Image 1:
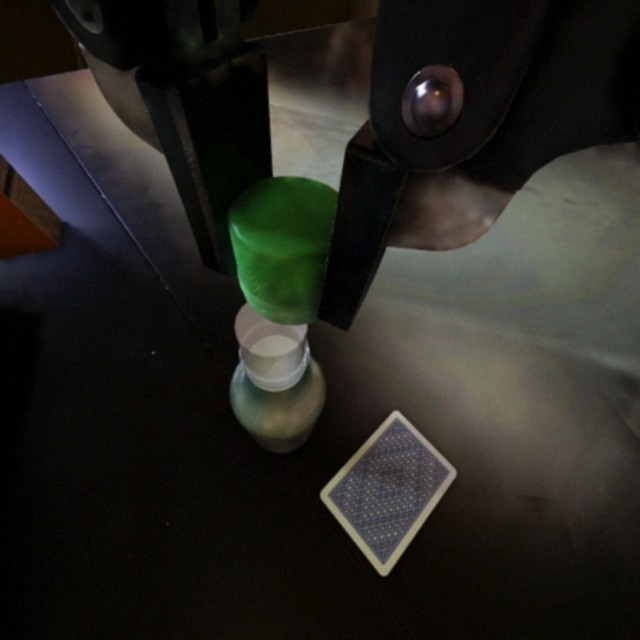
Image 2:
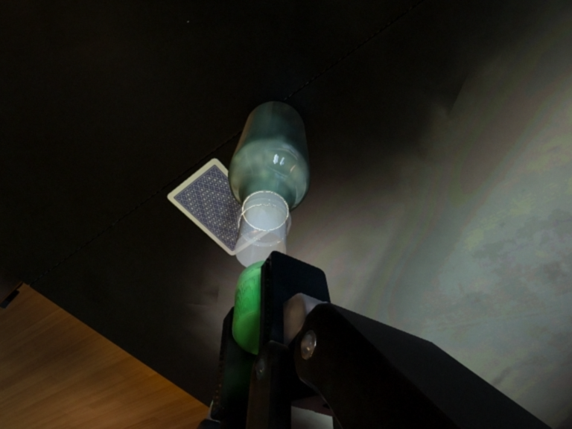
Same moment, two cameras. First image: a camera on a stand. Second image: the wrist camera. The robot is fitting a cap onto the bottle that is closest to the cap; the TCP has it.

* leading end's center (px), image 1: [292, 284]
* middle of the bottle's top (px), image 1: [271, 323]
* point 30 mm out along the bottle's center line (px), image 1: [264, 251]
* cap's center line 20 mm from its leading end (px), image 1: [293, 221]
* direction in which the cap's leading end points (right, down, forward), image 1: [-0.09, 0.53, 0.84]
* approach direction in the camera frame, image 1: [-0.10, 0.48, 0.87]
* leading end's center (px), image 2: [270, 285]
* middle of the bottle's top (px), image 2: [260, 251]
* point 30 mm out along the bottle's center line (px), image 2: [253, 309]
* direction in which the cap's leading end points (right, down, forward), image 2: [-0.05, -0.52, 0.85]
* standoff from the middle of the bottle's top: 13 mm
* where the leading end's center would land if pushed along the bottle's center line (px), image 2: [271, 263]
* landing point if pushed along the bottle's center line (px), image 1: [292, 309]

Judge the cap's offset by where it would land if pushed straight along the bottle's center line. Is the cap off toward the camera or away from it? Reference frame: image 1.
away

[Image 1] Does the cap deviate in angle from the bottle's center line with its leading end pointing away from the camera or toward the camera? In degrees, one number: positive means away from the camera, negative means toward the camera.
-3

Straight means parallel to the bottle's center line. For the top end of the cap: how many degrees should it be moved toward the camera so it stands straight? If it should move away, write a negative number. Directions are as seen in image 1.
+3°
